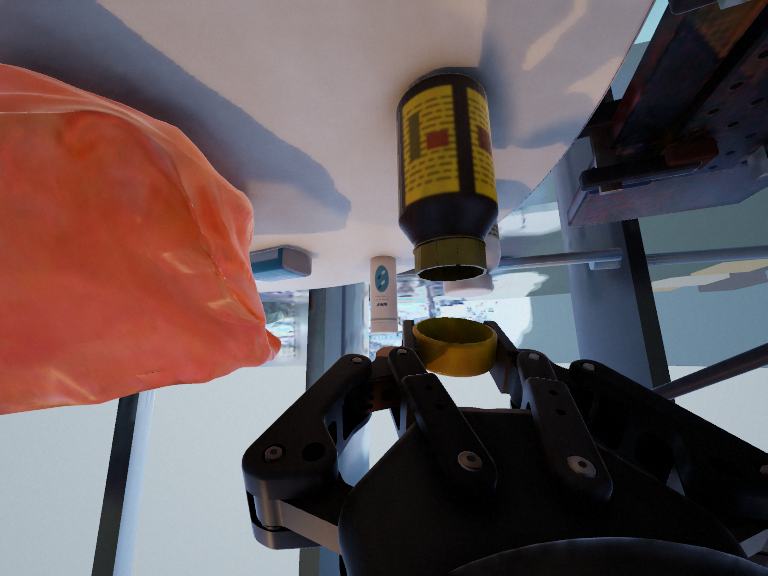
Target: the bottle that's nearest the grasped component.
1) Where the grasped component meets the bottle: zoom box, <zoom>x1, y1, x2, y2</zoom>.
<zoom>380, 250, 540, 410</zoom>
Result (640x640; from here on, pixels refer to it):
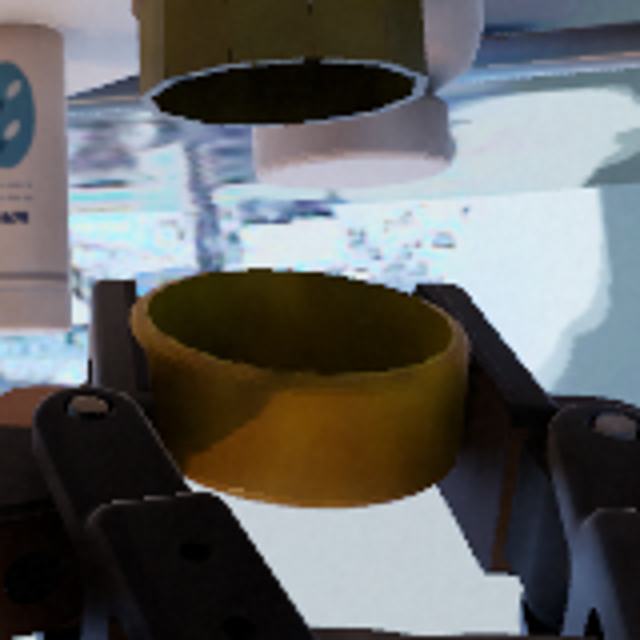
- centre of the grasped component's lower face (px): [295, 313]
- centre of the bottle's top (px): [281, 98]
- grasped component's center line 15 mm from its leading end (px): [287, 422]
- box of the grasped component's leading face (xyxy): [130, 262, 470, 380]
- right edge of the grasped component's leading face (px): [468, 328]
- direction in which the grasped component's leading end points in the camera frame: [0.01, -0.98, -0.22]
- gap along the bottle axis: 27.3 mm
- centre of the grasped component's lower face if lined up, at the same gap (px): [295, 311]
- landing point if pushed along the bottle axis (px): [281, 104]

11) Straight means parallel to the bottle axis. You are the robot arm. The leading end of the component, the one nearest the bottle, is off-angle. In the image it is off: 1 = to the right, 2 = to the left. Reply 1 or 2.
1

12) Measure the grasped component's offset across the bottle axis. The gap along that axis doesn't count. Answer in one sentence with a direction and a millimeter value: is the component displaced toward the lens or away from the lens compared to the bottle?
It is displaced 3.9 mm away from the lens.

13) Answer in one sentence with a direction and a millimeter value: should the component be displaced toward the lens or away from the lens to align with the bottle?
It should be displaced 3.9 mm toward the lens.

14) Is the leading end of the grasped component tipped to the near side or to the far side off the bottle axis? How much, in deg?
near side, 23.2°

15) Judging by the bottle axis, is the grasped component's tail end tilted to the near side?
no
